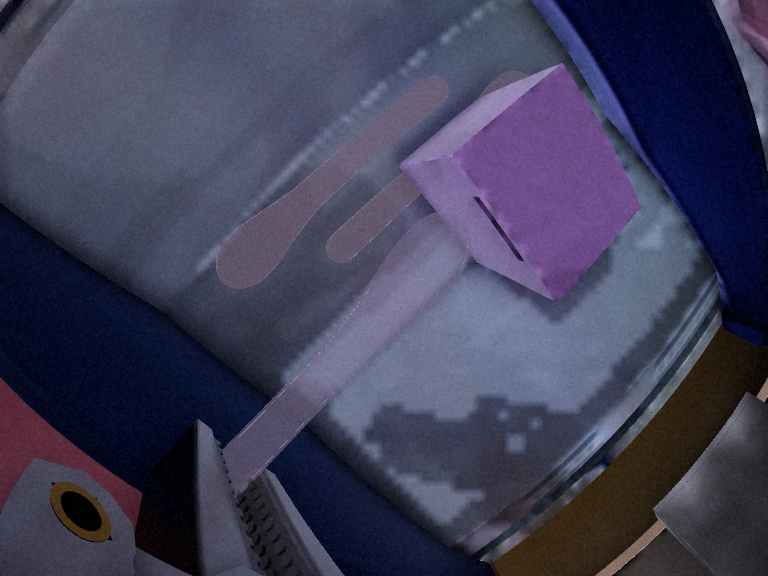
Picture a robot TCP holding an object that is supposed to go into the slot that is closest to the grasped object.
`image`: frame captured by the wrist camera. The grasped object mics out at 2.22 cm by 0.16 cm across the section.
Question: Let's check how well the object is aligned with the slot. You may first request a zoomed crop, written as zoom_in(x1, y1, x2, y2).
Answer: zoom_in(240, 80, 680, 520)
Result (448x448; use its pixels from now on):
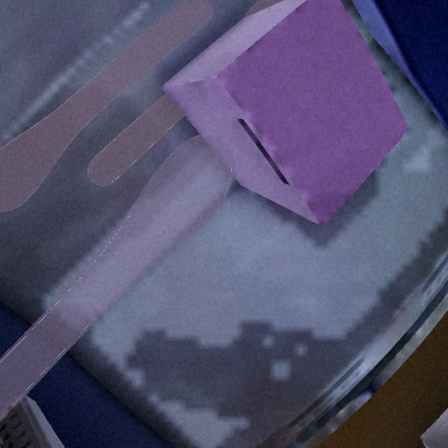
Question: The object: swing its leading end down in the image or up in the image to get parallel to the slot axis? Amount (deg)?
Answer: down, 5 deg
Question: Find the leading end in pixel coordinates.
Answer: [229, 146]
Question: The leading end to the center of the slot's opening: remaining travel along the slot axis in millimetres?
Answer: 6.4 mm
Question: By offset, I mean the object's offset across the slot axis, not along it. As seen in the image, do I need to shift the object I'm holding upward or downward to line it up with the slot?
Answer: downward
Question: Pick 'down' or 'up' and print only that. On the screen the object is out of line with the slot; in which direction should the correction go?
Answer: down
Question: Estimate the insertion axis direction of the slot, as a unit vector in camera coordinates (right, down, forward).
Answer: [0.74, -0.68, -0.04]
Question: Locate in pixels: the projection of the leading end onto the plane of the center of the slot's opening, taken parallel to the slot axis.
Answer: [245, 132]
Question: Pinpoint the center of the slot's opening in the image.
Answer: [264, 152]
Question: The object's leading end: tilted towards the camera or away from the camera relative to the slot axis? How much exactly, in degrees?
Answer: away, 18 deg
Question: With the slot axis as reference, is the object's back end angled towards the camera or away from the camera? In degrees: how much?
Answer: towards, 18 deg
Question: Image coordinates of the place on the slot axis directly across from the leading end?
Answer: [248, 167]
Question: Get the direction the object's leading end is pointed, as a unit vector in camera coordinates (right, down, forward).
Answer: [0.66, -0.70, 0.27]
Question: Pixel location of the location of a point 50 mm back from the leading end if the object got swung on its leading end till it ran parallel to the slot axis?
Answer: [97, 268]
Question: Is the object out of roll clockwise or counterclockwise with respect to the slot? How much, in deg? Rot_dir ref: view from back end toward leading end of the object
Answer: clockwise, 12 deg
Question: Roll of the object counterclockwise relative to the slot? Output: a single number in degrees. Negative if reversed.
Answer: -12
